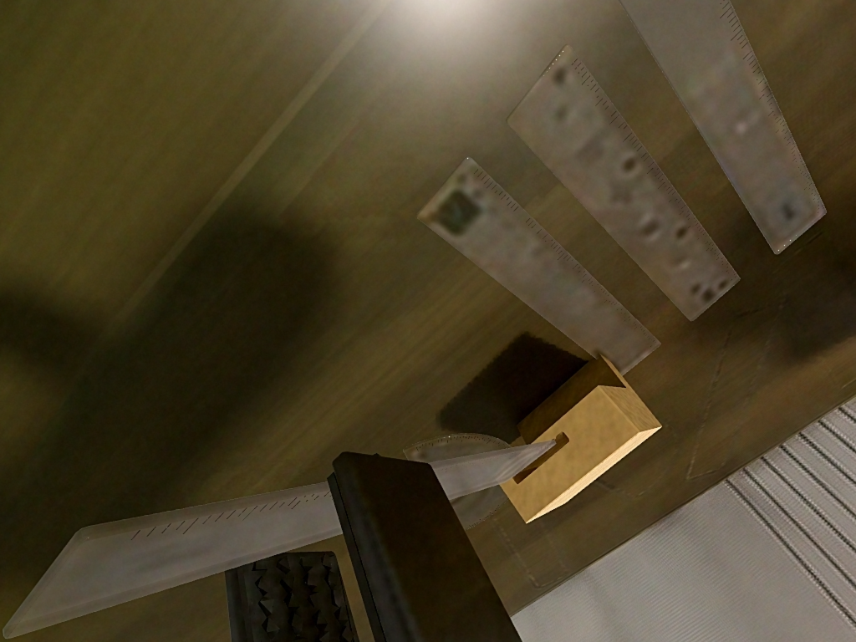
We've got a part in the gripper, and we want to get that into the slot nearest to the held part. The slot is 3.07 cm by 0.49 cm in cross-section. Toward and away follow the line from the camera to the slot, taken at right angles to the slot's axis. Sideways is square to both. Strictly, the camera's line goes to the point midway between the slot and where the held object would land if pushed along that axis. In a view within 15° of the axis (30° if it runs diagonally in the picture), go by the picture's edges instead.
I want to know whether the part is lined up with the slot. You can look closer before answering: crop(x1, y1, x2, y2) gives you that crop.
crop(420, 380, 620, 580)
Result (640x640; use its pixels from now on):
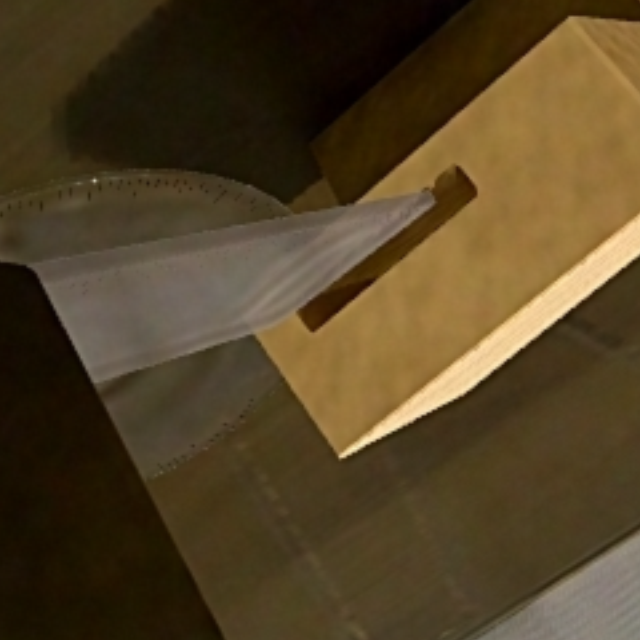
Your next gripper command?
Turn the part 3 degrees counterclockwise, as seen from its rear end. Shift the part 1.9 mm to the far side. Then push it straight in.
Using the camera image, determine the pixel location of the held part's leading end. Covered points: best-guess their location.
(352,259)
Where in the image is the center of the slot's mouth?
(382,249)
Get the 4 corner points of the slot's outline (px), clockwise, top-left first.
(289,304), (455,161), (481,192), (312,335)
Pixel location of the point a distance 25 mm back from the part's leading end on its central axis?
(262,282)
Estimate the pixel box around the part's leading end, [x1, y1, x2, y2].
[272, 190, 437, 324]
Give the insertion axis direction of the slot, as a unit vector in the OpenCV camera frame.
[0.55, 0.13, 0.82]
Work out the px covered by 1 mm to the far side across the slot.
7.1
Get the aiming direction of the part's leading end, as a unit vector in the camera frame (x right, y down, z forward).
[0.57, 0.13, 0.81]
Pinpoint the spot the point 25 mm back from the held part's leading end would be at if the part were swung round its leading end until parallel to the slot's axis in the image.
(265,282)
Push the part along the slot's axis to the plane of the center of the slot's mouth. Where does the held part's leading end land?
(396,247)
